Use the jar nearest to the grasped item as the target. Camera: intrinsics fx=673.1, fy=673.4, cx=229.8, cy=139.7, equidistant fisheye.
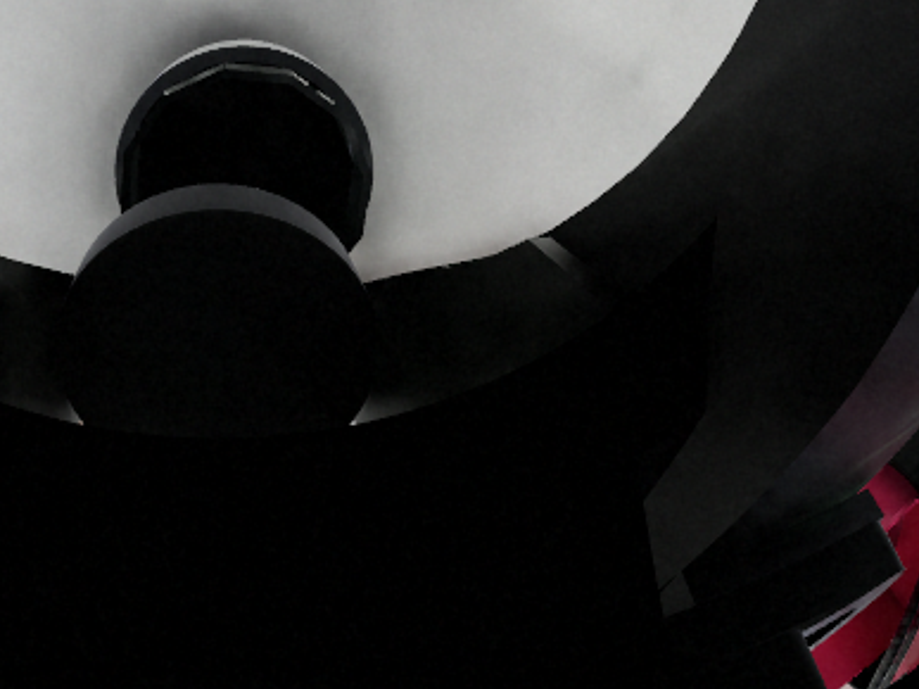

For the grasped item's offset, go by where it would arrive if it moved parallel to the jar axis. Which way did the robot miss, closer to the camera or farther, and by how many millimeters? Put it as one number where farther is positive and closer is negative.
+19 mm
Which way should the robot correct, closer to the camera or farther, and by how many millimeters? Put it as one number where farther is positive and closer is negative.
-19 mm
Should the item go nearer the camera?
Yes
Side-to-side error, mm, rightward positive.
-5 mm
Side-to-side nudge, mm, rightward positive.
5 mm
